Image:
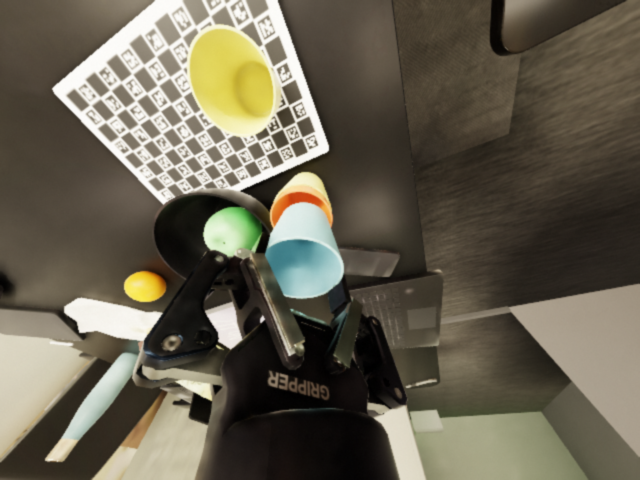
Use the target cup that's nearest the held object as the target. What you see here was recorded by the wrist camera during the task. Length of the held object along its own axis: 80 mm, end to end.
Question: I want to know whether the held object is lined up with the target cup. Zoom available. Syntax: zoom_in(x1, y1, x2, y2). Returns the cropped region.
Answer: zoom_in(240, 160, 360, 280)
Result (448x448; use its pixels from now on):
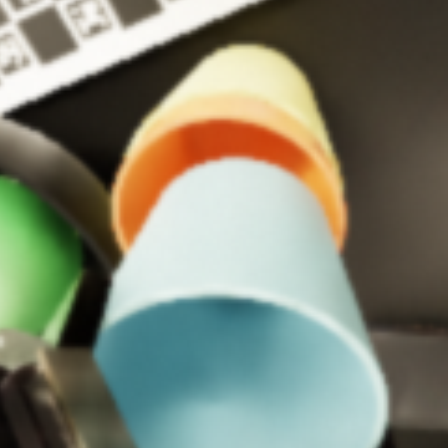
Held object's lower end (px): [241, 236]
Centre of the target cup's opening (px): [229, 224]
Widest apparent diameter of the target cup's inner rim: 221 px
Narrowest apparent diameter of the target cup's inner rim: 188 px
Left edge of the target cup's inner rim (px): [118, 203]
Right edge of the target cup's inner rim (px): [336, 244]
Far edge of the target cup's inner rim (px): [214, 309]
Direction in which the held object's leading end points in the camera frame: [-0.02, -0.61, 0.79]
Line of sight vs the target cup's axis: 31°
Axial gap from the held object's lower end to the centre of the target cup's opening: 6 mm
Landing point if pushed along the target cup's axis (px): [242, 227]

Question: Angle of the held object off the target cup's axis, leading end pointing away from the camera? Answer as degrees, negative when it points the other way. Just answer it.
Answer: -1

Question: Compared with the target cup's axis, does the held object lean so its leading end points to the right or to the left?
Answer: Left

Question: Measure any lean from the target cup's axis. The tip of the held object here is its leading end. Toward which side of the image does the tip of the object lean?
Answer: Left
